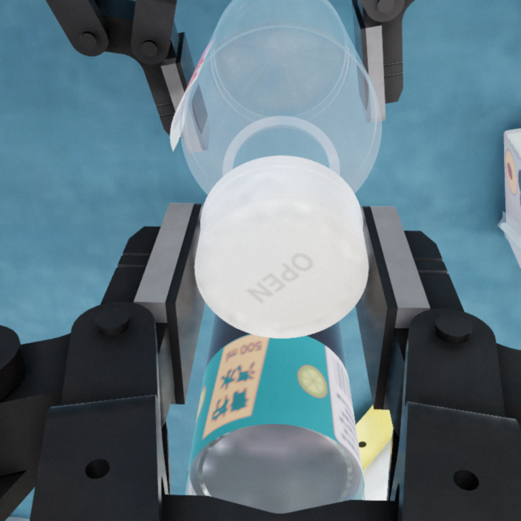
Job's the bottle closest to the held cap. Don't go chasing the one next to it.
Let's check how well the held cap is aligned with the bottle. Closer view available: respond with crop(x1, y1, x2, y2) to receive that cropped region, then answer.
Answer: crop(130, 10, 440, 320)
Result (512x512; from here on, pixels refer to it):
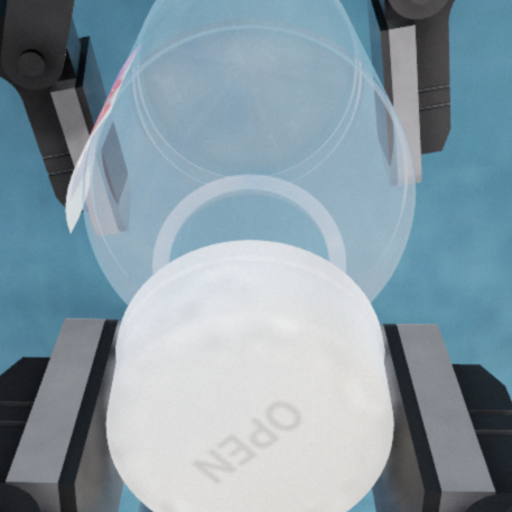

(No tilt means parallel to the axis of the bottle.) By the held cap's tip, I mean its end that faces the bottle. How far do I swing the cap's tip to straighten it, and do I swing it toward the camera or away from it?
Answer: 7°, away from the camera

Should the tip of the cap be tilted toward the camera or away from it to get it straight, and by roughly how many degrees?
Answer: Away from the camera, 7°

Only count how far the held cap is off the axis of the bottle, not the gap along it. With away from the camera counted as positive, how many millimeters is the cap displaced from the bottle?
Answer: -3 mm

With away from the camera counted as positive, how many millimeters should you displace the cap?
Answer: 3 mm
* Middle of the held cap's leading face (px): (249, 358)
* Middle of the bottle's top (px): (248, 271)
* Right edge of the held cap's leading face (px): (383, 358)
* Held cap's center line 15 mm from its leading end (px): (249, 432)
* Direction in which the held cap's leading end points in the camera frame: [0.03, -0.60, 0.80]
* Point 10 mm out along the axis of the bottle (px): (248, 298)

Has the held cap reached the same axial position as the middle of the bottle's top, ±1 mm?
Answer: No
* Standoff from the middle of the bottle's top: 35 mm
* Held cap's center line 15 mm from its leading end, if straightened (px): (249, 419)
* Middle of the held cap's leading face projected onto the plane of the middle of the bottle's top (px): (249, 255)
